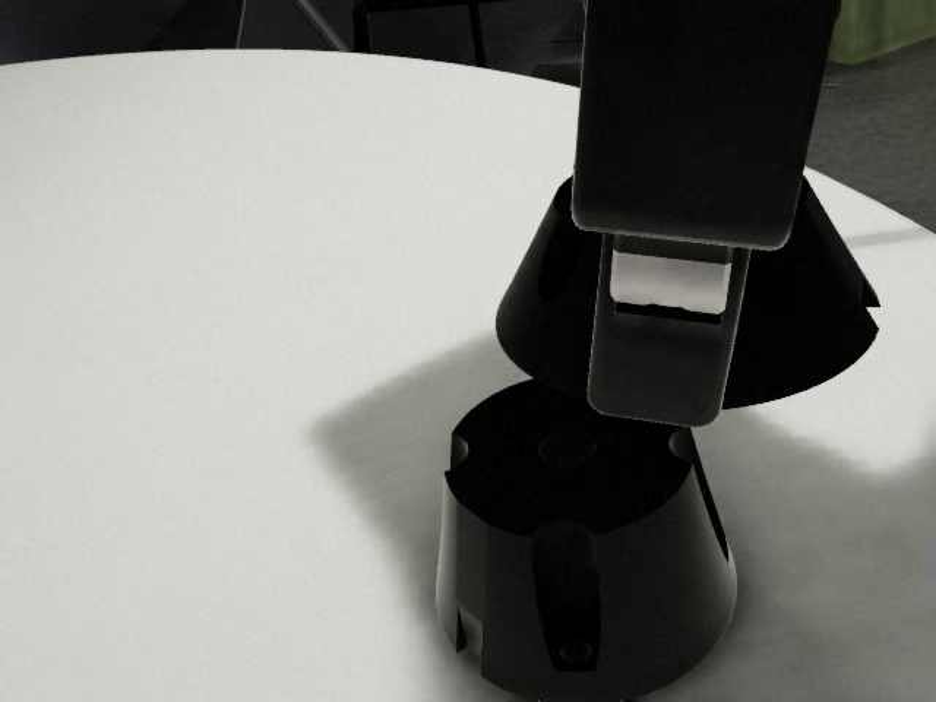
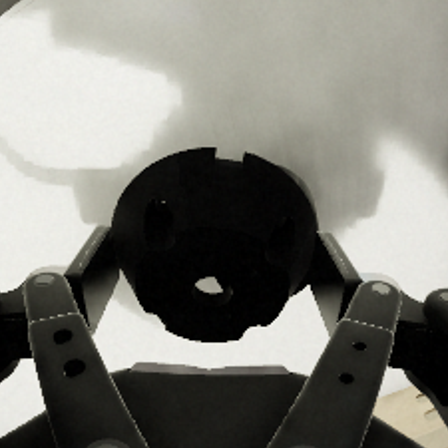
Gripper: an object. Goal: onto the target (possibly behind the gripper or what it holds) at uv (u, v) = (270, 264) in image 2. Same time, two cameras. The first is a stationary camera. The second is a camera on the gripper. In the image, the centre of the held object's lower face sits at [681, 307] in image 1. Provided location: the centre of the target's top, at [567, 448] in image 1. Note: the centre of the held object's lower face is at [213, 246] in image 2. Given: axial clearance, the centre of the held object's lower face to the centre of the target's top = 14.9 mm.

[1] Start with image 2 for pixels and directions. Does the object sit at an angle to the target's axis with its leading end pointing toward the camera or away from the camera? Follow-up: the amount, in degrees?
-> away, 2 degrees
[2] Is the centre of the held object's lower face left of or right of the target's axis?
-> left
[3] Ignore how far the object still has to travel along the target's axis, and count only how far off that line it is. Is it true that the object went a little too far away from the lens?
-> No
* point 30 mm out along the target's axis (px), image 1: [551, 318]
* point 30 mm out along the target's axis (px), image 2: [286, 313]
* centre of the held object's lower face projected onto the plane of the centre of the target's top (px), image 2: [210, 224]
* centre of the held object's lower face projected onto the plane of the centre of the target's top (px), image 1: [684, 368]
